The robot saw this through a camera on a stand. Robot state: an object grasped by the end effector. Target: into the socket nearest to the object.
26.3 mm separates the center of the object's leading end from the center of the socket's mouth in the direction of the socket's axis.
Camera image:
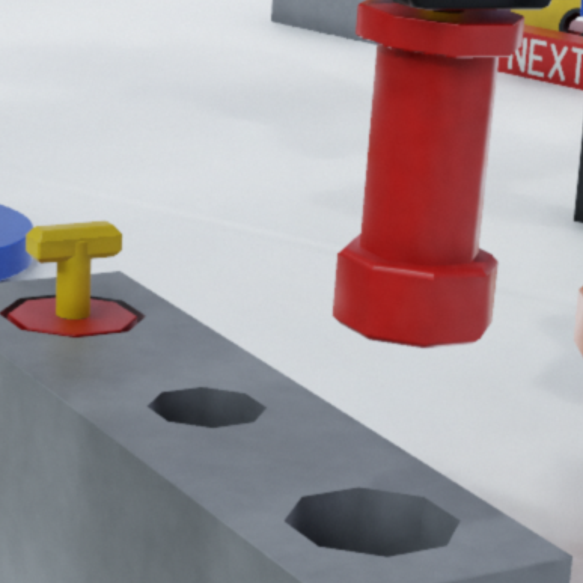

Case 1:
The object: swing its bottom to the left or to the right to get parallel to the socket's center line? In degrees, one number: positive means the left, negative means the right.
-1

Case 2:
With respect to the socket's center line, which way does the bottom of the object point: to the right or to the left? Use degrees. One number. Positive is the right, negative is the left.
-1

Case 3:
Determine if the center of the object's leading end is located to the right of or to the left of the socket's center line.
Right

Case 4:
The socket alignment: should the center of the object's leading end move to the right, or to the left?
Left

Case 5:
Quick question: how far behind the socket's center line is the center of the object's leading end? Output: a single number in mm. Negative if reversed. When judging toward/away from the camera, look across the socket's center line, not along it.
+1.6

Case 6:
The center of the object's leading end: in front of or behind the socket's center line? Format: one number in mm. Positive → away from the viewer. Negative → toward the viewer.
+1.6

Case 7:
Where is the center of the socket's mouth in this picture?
(372, 520)

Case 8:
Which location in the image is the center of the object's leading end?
(412, 326)

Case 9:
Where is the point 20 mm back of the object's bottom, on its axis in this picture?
(426, 171)

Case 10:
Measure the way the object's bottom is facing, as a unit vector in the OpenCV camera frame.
[-0.11, 0.93, 0.34]

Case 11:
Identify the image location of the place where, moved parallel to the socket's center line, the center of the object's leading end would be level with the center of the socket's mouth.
(397, 518)

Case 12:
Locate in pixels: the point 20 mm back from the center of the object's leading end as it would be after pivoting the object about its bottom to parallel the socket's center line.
(423, 172)
